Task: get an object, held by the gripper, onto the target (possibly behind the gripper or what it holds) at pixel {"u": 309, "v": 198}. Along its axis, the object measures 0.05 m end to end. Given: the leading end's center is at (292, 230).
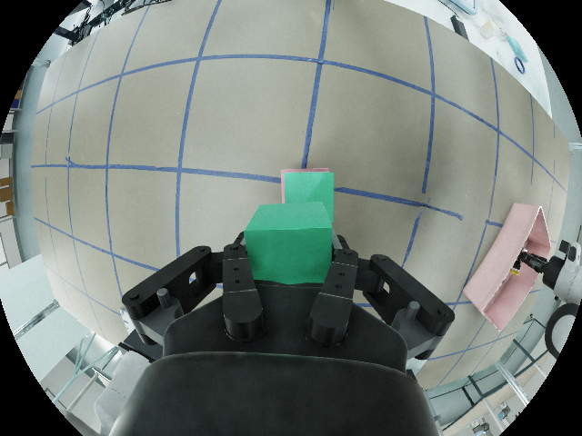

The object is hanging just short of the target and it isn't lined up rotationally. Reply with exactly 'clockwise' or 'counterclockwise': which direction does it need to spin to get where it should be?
clockwise

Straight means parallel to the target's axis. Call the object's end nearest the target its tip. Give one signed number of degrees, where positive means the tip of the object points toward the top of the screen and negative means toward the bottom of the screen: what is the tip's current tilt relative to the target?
7

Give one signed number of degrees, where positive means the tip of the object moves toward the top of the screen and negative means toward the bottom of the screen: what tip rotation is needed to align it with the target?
-7

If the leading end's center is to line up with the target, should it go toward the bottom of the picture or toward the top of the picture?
Up

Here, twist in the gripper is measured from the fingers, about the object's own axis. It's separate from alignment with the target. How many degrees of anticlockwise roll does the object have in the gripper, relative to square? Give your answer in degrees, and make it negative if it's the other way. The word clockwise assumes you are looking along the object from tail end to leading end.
6

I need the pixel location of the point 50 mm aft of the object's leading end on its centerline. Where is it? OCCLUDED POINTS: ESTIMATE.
(290, 265)

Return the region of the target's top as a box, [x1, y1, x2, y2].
[283, 172, 334, 224]

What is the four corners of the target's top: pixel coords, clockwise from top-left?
(283, 172), (334, 172), (333, 223), (285, 224)

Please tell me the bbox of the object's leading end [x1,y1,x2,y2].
[258, 201, 322, 257]

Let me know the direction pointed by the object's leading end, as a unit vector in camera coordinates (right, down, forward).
[0.03, -0.35, 0.94]

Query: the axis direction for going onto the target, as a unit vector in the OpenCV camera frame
[0.03, -0.23, 0.97]

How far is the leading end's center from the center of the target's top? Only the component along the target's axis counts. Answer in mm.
Hard to tell when looking along the axis: probably 30 to 51 mm. A side view would settle it.

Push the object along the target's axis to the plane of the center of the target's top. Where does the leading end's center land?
(293, 219)
